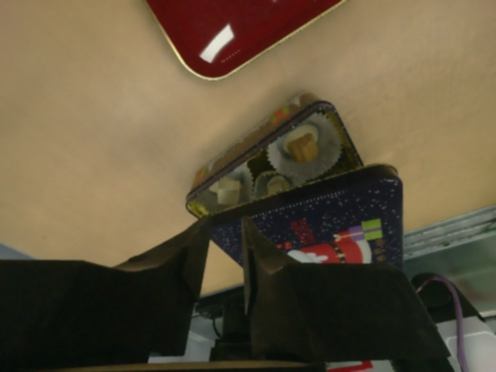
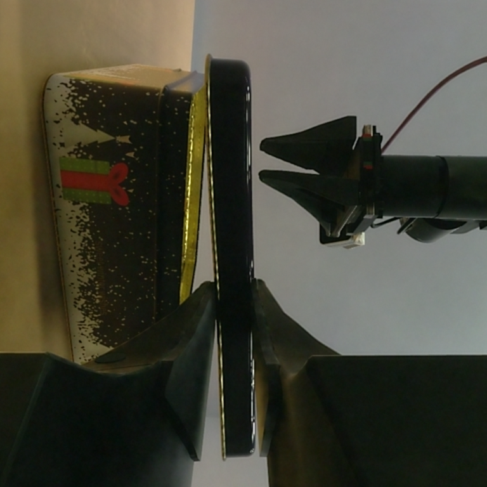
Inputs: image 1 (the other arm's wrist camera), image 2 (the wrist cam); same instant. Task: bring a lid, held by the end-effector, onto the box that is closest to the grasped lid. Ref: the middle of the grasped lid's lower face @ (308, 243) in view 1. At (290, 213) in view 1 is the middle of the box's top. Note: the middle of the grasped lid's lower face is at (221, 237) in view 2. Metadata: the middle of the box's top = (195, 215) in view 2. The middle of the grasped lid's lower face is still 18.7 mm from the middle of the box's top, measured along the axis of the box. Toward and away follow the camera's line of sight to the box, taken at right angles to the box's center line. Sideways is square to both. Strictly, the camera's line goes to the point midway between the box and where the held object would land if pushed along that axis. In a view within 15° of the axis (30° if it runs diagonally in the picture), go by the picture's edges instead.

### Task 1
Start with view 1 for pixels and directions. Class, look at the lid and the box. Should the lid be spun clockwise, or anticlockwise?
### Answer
anticlockwise
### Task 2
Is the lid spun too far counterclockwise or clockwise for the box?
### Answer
Clockwise
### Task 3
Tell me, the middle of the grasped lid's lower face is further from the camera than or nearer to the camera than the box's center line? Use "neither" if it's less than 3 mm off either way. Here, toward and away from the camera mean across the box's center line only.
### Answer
Further
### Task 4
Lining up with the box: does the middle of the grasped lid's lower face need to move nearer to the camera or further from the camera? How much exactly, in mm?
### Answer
Nearer, 34.2 mm
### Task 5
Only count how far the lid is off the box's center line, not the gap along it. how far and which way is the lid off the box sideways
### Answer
8.5 mm right
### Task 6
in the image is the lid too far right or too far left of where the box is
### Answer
too far right
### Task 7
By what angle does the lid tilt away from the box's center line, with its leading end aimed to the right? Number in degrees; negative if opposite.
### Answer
7
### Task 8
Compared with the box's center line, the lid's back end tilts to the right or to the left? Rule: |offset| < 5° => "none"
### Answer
Left
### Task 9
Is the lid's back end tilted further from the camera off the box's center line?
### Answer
Yes
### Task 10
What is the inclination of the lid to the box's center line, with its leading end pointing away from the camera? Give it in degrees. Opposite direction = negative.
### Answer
-3
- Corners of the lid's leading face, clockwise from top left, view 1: (196, 216), (400, 152), (401, 265), (267, 283)
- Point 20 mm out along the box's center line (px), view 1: (294, 227)
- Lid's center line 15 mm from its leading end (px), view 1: (310, 255)
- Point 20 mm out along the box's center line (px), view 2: (224, 218)
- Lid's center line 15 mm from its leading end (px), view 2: (246, 237)
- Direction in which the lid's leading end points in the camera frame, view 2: [-1.00, 0.02, -0.01]
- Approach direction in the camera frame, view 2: [-0.99, -0.09, -0.08]
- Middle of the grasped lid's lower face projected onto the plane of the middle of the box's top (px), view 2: (190, 235)
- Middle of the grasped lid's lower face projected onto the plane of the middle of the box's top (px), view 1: (303, 230)
